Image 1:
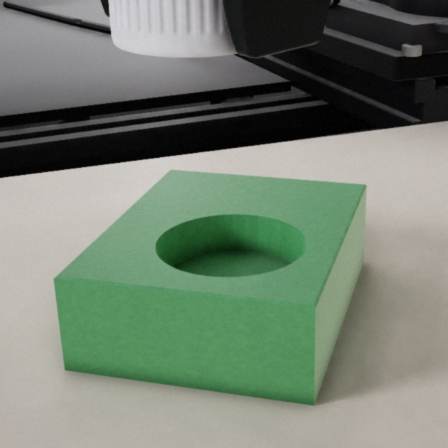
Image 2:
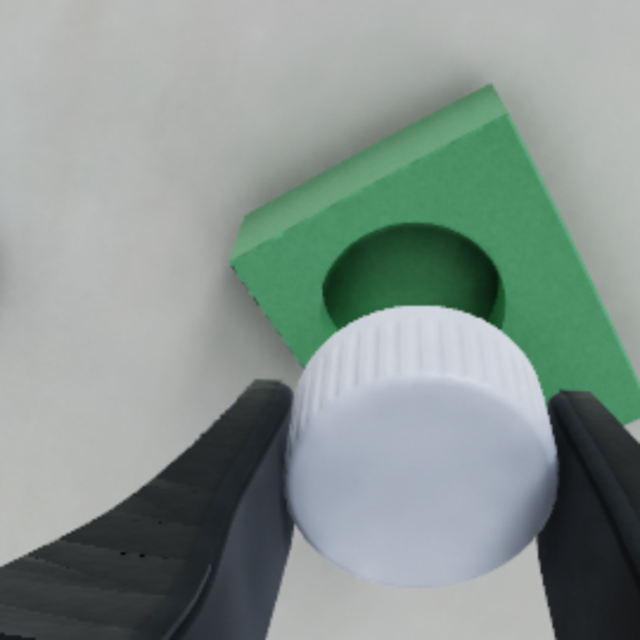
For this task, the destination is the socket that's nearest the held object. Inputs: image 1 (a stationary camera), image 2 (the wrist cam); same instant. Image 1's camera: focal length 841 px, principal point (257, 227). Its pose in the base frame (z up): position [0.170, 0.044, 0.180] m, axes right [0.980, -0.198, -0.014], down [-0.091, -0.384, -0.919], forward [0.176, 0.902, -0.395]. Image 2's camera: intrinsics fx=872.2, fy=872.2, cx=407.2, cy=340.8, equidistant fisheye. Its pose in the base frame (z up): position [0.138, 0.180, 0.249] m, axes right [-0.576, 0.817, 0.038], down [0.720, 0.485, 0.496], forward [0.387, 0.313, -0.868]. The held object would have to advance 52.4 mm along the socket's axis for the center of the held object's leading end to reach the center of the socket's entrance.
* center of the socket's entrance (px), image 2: (412, 309)
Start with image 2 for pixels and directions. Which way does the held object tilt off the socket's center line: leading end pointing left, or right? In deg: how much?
right, 1°
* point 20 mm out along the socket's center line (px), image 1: (229, 167)
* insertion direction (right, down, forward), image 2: [-0.04, -0.50, 0.87]
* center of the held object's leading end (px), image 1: (195, 38)
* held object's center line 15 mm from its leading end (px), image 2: (421, 479)
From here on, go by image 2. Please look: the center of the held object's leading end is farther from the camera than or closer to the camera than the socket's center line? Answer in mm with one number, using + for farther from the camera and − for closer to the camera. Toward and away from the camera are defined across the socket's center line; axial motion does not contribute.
-10.4
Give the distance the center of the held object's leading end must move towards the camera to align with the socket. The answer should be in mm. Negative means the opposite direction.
-10.4
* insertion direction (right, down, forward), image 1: [0.01, 0.92, 0.39]
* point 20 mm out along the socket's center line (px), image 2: (417, 360)
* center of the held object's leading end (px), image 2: (418, 415)
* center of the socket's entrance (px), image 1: (231, 243)
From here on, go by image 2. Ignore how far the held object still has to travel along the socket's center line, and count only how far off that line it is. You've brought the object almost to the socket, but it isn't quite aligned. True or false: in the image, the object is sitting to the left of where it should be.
True
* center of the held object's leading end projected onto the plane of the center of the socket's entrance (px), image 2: (405, 262)
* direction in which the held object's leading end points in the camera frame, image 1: [0.01, 0.91, 0.42]
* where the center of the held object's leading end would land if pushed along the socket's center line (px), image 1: (205, 258)
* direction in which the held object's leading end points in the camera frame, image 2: [-0.02, -0.48, 0.88]
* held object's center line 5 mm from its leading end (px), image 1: (194, 14)
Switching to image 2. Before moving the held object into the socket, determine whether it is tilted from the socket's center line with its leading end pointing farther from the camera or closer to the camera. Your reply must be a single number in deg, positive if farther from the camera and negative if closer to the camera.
1
